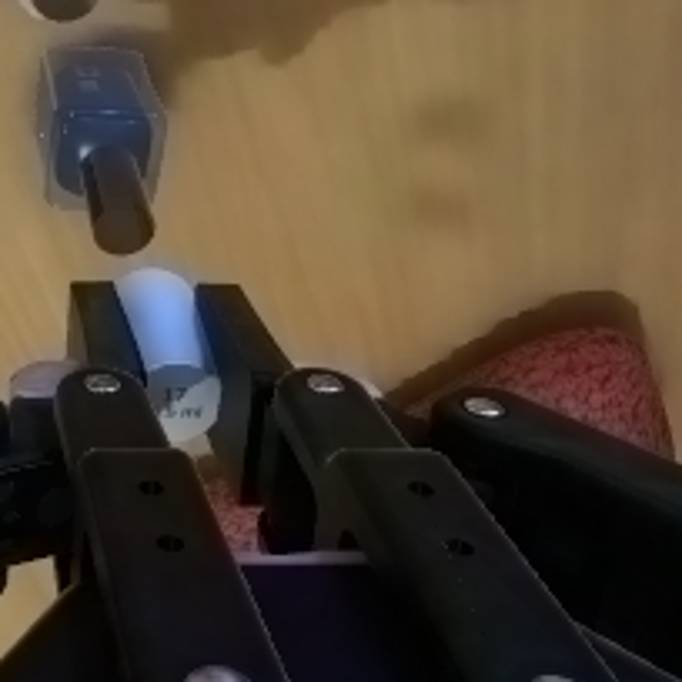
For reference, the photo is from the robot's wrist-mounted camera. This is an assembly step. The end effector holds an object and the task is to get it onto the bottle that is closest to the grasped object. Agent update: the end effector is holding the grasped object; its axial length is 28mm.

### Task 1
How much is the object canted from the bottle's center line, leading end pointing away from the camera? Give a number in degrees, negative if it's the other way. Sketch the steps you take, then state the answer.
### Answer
If it were straight, the object would be seen about 40° from end-on
It's seen about 35° from end-on
Its rear end leans 40 - 35 = 5° closer to the camera, so its leading end points farther from the camera
So: 5
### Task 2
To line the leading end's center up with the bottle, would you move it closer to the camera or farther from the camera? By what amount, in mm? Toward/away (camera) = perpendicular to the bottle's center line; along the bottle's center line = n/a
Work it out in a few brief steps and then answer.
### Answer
Leading end at [147, 308], bottle at [124, 230]
Gap along the axis ≈ 28.2 mm
Pushed straight on, it lands at [124, 223]
Its miss has a component of 6.8 px closer to the camera
Scale that way ≈ 3.96 px/mm
Offset = 6.8 / 3.96 = 1.7 mm
So: farther, 1.7 mm
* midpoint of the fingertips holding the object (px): [150, 333]
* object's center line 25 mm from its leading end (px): [170, 395]
